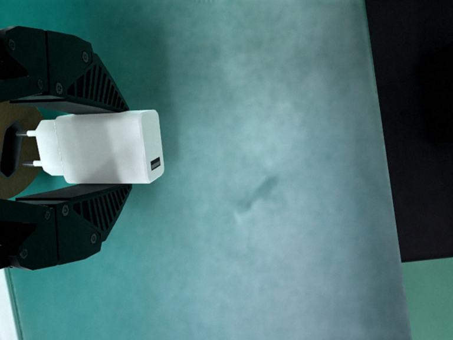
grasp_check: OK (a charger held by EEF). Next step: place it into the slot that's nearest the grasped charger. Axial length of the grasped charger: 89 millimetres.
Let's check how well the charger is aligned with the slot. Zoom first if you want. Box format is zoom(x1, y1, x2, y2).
zoom(0, 40, 270, 310)
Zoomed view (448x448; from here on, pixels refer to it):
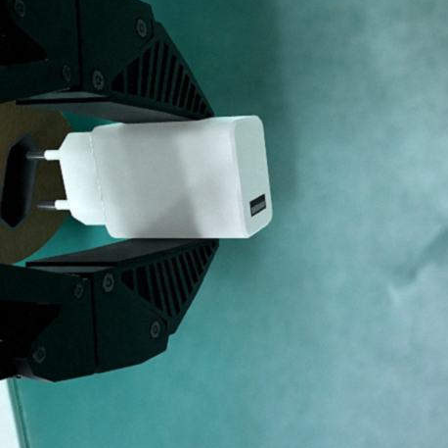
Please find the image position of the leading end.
[32, 180]
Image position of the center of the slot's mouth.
[19, 182]
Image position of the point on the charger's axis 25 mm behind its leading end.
[90, 179]
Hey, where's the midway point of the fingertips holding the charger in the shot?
[181, 180]
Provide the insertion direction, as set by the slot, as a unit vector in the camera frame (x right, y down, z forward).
[-0.96, -0.23, 0.16]
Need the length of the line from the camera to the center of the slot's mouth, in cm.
25.4 cm
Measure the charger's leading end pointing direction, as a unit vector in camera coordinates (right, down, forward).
[-0.98, 0.01, 0.22]
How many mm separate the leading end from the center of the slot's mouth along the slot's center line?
5 mm
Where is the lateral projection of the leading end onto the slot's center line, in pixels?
[32, 185]
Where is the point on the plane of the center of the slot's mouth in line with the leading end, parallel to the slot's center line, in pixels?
[20, 177]
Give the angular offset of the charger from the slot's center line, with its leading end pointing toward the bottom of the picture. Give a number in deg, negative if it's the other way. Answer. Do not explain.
+13
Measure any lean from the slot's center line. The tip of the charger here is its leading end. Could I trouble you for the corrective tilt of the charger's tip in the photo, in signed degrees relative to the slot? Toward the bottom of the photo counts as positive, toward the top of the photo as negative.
-13°
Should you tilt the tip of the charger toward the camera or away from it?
toward
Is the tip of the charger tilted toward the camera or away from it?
away
